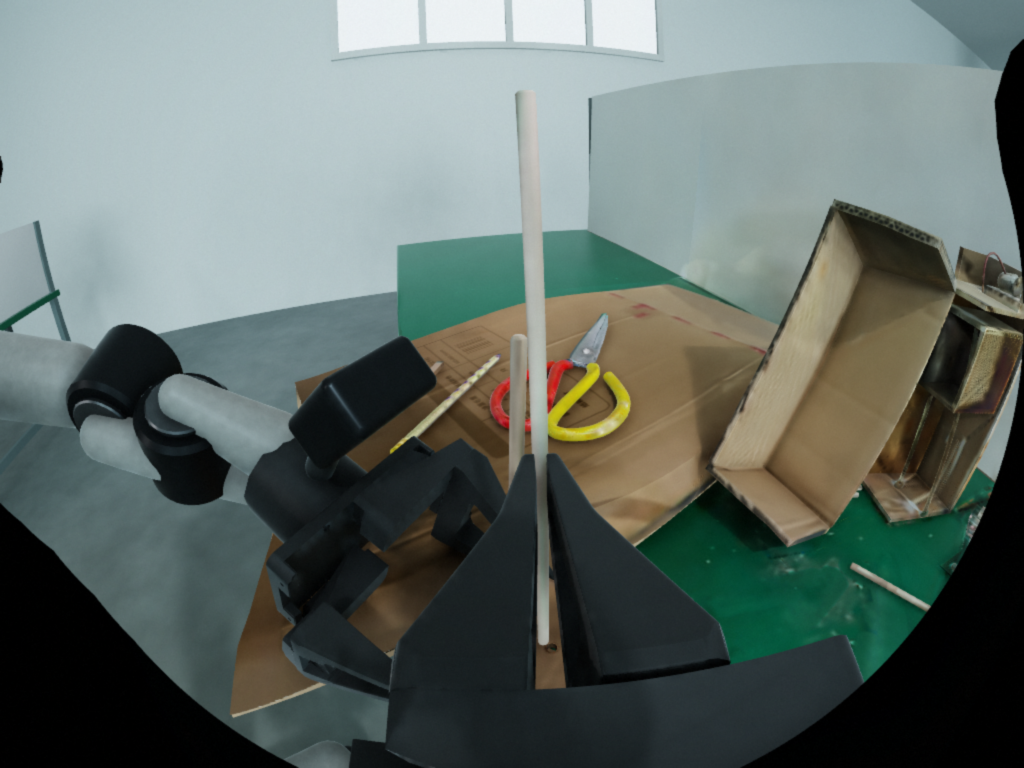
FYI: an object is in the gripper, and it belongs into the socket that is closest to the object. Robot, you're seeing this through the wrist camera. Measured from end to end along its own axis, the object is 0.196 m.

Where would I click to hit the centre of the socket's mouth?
[551, 647]
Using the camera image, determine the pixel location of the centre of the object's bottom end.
[543, 641]
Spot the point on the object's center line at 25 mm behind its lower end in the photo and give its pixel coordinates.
[543, 610]
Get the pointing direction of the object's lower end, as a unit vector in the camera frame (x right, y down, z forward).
[0.05, 0.88, 0.48]
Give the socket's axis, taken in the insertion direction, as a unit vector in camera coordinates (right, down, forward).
[0.04, 0.88, 0.48]
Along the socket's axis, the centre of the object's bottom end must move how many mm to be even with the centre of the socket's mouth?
2.6 mm
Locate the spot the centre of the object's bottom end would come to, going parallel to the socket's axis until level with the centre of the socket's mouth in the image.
[543, 644]
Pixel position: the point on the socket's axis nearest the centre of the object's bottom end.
[552, 645]
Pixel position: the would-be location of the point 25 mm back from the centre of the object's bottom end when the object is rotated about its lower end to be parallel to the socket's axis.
[544, 611]
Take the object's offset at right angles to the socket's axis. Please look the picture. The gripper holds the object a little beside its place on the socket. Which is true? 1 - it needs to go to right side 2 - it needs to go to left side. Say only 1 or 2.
1
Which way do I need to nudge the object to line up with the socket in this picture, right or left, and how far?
Right, 3.8 mm
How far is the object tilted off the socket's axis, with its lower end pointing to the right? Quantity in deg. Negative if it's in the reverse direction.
1
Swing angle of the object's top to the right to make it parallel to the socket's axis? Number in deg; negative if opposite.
1
